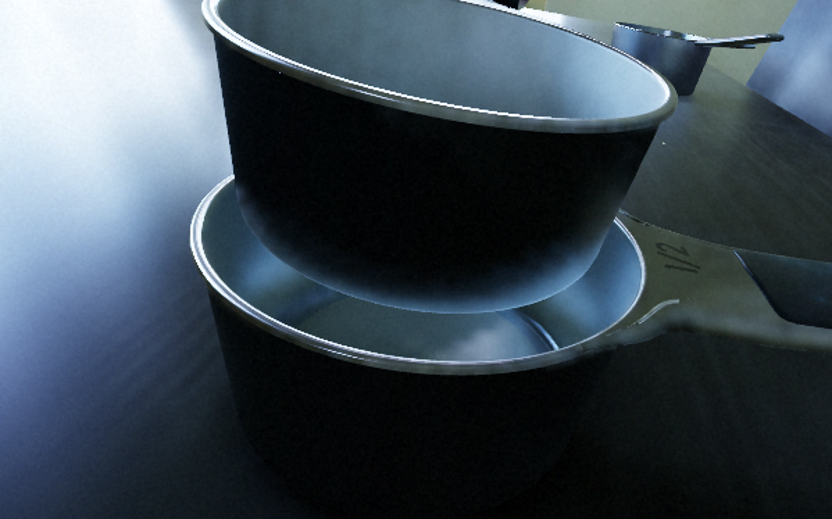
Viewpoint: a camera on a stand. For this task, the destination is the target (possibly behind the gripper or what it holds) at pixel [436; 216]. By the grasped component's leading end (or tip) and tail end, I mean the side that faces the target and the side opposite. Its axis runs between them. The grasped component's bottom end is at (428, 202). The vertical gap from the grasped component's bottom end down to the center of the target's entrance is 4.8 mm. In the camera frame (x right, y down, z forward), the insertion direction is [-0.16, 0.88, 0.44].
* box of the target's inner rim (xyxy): [202, 144, 638, 359]
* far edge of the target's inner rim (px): (443, 149)
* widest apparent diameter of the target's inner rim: 440 px
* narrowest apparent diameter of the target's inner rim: 207 px
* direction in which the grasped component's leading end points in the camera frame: [-0.20, 0.84, 0.50]
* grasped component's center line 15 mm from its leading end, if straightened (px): (440, 108)
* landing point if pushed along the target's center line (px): (425, 229)
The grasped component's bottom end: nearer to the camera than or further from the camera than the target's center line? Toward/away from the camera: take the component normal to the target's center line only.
nearer
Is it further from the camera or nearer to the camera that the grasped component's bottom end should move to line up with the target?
further
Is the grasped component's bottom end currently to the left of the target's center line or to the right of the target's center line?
left
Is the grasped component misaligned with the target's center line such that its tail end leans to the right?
yes
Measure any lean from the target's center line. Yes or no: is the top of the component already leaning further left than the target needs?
no
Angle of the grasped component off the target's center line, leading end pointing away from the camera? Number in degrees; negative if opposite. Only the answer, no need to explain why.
4.6
